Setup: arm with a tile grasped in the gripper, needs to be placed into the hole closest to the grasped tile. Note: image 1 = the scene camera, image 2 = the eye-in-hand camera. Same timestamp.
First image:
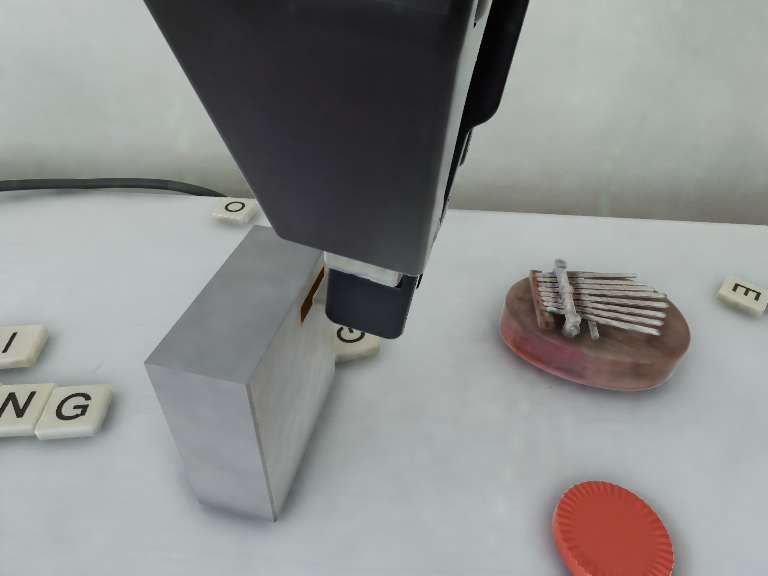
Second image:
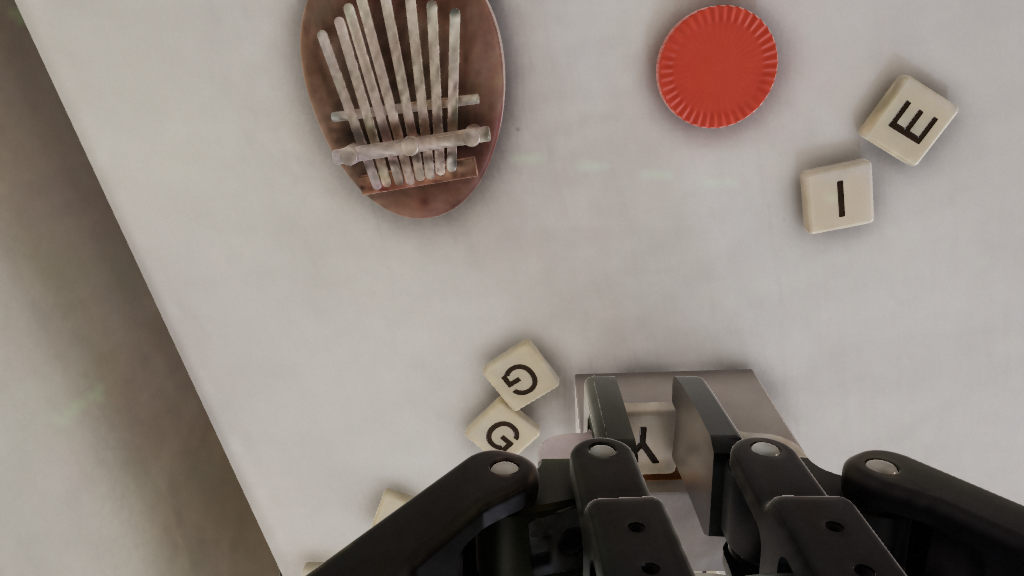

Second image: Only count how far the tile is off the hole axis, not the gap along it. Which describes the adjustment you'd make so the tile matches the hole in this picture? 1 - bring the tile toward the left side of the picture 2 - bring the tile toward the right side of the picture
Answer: 2
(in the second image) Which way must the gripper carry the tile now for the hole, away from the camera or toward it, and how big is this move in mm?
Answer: Away from the camera, 2 mm.
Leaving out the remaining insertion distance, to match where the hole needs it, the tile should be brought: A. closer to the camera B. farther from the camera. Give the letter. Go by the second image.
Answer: B
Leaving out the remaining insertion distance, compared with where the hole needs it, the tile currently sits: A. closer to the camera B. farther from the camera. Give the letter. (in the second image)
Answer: A
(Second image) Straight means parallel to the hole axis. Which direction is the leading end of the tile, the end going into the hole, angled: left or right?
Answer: left
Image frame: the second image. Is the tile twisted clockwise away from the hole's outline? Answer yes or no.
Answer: No
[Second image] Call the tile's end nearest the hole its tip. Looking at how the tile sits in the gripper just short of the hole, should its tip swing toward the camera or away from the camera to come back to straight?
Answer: Its tip should swing 2° toward the camera.
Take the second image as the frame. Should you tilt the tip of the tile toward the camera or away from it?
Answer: toward
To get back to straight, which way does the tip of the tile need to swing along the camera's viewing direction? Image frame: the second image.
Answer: Toward the camera
